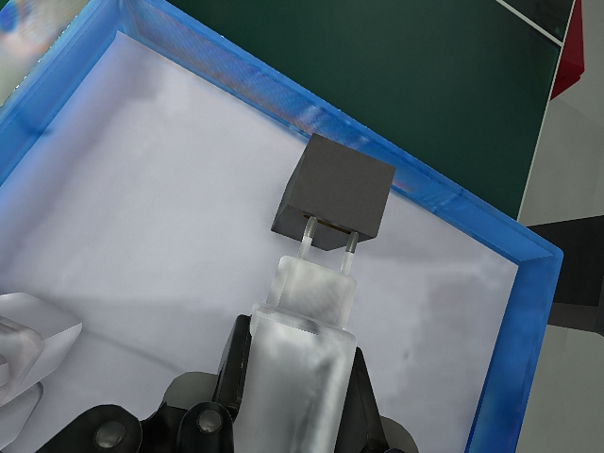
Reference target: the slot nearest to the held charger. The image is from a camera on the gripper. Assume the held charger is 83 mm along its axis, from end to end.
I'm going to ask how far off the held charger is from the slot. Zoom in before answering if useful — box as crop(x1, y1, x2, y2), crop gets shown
crop(190, 150, 460, 420)
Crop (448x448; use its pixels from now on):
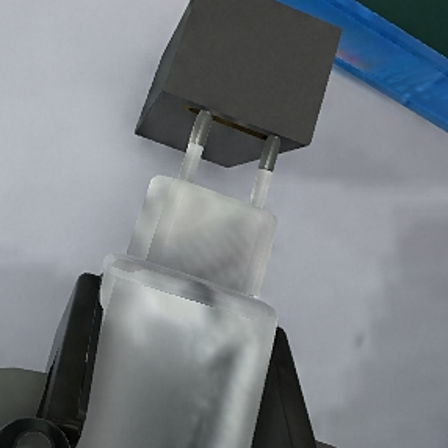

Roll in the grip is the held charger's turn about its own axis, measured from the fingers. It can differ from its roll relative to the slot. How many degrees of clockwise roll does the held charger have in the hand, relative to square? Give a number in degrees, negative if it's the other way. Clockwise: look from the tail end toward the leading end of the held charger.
-3

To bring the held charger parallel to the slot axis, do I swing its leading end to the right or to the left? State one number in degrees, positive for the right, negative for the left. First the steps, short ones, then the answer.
Leading end at (241,123)
50 mm back along its center line: (180,327)
If it were straight, that would be at (177,326)
The difference has a component of 3.4 px to the right
At about 4.44 px/mm, that's 3.4 / 4.44 = 0.8 mm
Its tail end leans asin(0.8 / 50) = 1° that way, so its leading end points to the left
Answer: 1

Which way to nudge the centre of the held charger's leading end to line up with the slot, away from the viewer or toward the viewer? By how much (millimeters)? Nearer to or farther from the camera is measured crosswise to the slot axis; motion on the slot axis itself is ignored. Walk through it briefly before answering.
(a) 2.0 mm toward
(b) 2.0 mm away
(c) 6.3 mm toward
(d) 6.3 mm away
Leading end at (241,123), slot at (230,124)
Gap along the axis ≈ 0.5 mm
Pushed straight in, it lands at (241,121)
Its miss has a component of 6.2 px toward the viewer
Scale that way ≈ 0.99 px/mm
Offset = 6.2 / 0.99 = 6.3 mm
Answer: d
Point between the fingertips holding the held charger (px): (169,325)
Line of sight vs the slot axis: 76 deg
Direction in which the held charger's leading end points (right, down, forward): [0.30, -0.93, 0.23]
